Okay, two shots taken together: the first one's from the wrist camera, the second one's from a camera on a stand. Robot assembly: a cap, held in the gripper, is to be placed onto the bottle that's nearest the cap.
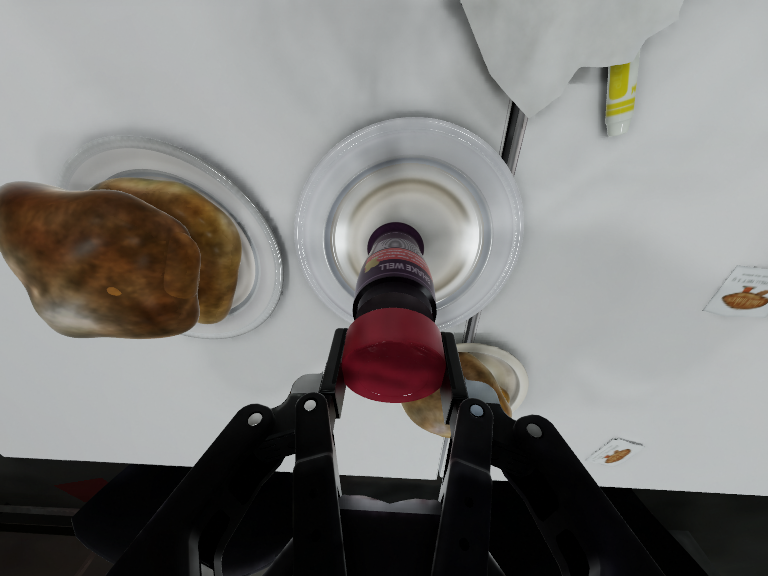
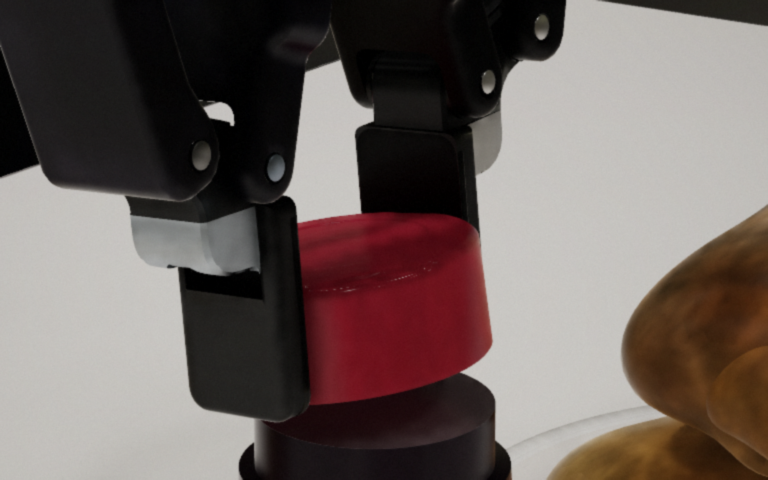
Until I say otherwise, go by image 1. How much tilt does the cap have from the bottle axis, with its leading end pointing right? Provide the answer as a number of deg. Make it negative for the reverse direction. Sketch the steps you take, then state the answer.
Leading end at (393, 342)
20 mm back along its center line: (393, 376)
If it were straight, that would be at (392, 371)
The difference has a component of 0.4 px right
At about 2.18 px/mm, that's 0.4 / 2.18 = 0.2 mm
Its back end leans asin(0.2 / 20) = 1° that way, so its leading end points left
=> -1

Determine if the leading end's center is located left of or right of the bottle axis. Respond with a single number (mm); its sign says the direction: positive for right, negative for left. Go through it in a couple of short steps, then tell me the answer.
Leading end at (393, 342), bottle at (394, 326)
Gap along the axis ≈ 6.6 mm
Pushed straight on, it lands at (393, 333)
Its miss has a component of 0.5 px left
Scale that way ≈ 1.87 px/mm
Offset = 0.5 / 1.87 = 0.3 mm
=> -0.3

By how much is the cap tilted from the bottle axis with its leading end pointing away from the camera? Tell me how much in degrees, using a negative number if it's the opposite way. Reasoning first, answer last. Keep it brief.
Leading end at (393, 342)
20 mm back along its center line: (393, 376)
If it were straight, that would be at (392, 371)
The difference has a component of 4.6 px away from the camera
At about 1.53 px/mm, that's 4.6 / 1.53 = 3.0 mm
Its back end leans asin(3.0 / 20) = 9° that way, so its leading end points toward the camera
=> -9

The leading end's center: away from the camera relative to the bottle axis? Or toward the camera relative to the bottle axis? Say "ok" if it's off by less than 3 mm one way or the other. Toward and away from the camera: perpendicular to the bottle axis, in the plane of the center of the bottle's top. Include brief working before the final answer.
Image 1: leading end at (393, 342), bottle at (394, 326)
Image 2: leading end at (351, 360), bottle at (374, 402)
Let g be the gap along the axis, d the offset away from image 1's camera, and s the offset to the right in image 1
s ≈ -0.3 mm
In image 1 it looks 8.1 mm out along the axis: 0.62 g + 0.78 d = 8.1
In image 2 it looks 7.3 mm out along the axis: 0.93 g + 0.22 d - 0.3 s = 7.3
Solving: g = 6.5 mm, d = 5.2 mm
=> Away
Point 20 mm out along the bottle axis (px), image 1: (393, 353)
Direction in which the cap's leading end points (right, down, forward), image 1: [0.03, -0.63, 0.78]
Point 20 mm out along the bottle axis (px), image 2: (373, 293)
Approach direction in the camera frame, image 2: [0.01, 0.95, 0.32]
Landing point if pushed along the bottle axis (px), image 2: (351, 395)

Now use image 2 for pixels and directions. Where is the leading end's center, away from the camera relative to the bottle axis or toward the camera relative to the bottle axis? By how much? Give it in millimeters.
Away, 3.2 mm

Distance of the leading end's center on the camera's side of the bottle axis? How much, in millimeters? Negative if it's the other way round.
-3.2
